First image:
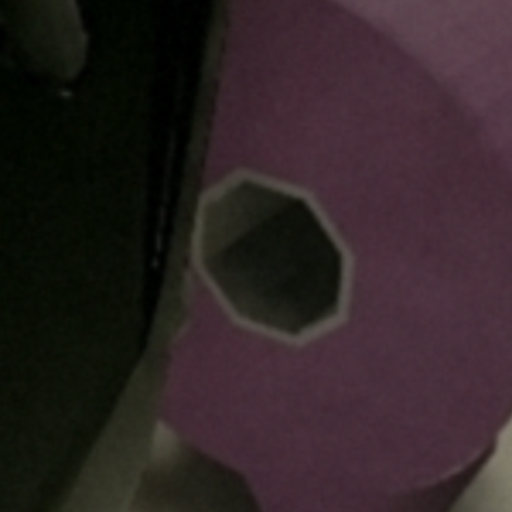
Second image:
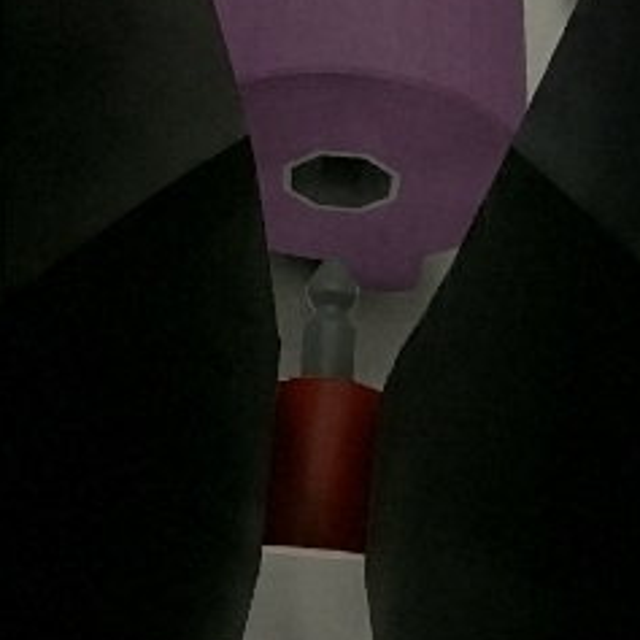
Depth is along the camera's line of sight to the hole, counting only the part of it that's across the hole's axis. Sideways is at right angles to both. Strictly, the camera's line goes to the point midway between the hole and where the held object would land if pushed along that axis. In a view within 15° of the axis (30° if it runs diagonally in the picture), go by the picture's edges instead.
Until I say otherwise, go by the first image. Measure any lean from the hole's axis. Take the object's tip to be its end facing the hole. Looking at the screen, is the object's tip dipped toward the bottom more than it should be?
No
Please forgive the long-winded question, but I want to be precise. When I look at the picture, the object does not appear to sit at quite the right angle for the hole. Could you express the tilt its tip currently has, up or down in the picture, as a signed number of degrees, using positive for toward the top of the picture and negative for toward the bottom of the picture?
+3°
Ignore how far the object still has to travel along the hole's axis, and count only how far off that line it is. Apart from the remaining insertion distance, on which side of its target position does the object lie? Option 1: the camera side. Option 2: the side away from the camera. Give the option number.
1
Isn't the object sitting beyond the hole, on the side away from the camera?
No
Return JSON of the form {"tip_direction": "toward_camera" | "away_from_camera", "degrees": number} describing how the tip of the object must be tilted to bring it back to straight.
{"tip_direction": "away_from_camera", "degrees": 4}
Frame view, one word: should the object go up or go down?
down
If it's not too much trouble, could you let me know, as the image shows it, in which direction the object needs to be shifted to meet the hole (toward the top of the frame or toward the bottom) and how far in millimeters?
Toward the bottom of the frame, 3 mm
